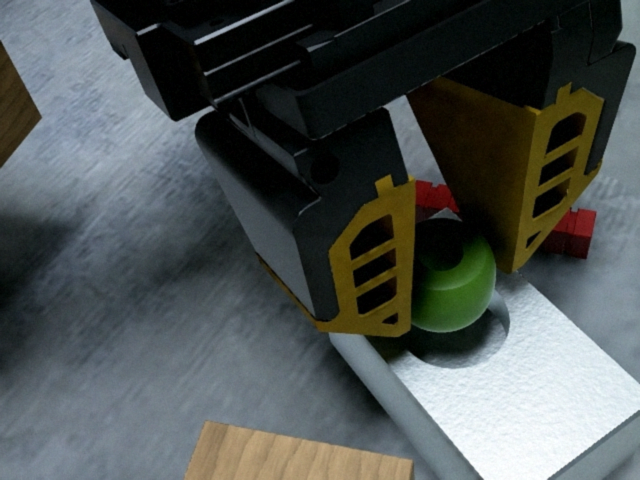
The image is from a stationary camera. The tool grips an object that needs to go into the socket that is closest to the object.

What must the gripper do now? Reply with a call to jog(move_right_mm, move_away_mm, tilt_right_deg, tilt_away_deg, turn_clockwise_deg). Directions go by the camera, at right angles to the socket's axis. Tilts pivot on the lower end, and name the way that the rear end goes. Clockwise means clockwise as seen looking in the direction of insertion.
jog(3.1, -4.4, 0, 1, 0)
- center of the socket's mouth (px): (451, 318)
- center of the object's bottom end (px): (440, 295)
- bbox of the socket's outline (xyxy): [395, 273, 509, 368]
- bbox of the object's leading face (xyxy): [394, 258, 487, 335]
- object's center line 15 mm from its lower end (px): (440, 263)
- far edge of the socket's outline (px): (451, 273)
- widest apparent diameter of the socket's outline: 115 px
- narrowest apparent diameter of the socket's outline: 95 px
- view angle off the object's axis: 33.7°
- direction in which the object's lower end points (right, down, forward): [0.12, 0.61, 0.78]
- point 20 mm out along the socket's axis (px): (452, 275)
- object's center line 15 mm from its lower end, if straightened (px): (440, 262)
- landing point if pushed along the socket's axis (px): (440, 305)
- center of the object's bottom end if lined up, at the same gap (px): (451, 308)
